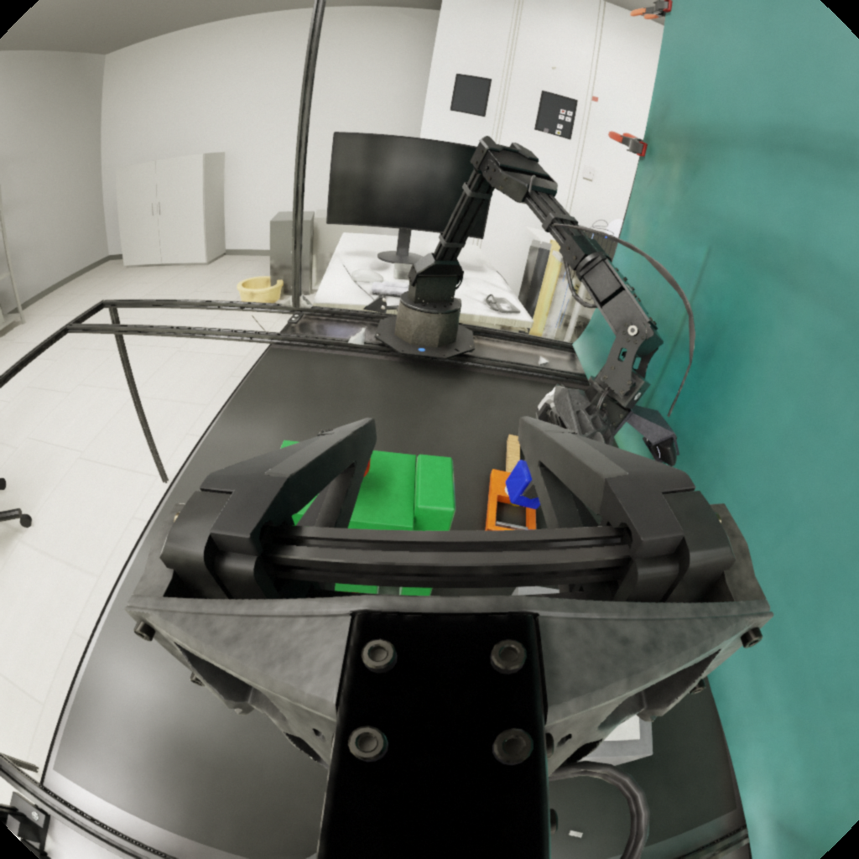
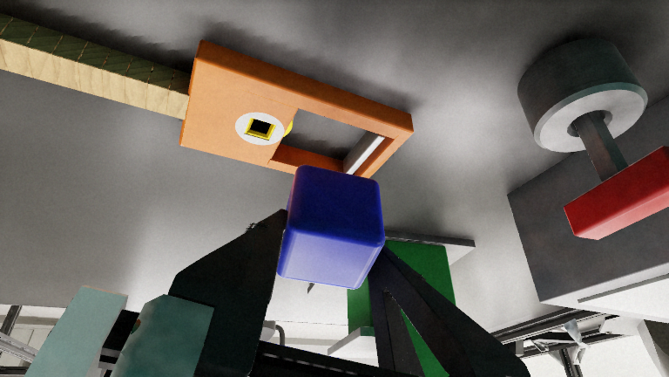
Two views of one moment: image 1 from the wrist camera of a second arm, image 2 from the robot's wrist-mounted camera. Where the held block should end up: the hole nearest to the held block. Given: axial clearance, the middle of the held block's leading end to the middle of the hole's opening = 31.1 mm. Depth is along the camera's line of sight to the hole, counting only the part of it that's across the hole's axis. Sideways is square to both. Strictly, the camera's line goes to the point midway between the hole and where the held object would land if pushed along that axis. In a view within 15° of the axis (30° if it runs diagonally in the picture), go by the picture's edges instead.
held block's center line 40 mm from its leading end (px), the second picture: (328, 261)
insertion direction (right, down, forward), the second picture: [-0.01, -0.84, 0.54]
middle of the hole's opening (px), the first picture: (513, 512)
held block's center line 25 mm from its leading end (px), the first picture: (530, 482)
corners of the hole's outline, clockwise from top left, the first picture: (497, 494), (529, 500), (529, 532), (495, 525)
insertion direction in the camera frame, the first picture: [-0.14, 0.78, 0.61]
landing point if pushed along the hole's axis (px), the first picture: (513, 512)
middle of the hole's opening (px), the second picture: (330, 149)
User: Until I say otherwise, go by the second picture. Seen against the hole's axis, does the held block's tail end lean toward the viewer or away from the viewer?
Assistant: toward
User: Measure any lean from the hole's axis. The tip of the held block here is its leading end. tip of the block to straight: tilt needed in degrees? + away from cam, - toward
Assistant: -15°
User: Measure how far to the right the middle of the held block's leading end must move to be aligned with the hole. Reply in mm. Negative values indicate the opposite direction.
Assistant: 0.2
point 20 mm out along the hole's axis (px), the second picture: (330, 179)
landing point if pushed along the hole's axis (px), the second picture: (329, 149)
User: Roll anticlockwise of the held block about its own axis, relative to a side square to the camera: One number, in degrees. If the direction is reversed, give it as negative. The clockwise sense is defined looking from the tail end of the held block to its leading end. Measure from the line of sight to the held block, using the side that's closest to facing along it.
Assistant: -13
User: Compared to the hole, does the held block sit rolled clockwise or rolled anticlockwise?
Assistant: anticlockwise
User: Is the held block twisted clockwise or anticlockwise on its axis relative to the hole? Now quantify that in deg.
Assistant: anticlockwise, 10°
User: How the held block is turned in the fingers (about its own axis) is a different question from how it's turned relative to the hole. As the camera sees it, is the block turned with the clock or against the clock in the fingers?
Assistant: against
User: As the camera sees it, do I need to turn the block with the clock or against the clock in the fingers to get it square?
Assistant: with
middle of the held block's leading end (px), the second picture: (330, 197)
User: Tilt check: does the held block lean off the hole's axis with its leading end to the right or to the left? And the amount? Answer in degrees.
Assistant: right, 1°
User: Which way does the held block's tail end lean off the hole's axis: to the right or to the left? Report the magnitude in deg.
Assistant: left, 1°
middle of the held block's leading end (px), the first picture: (520, 496)
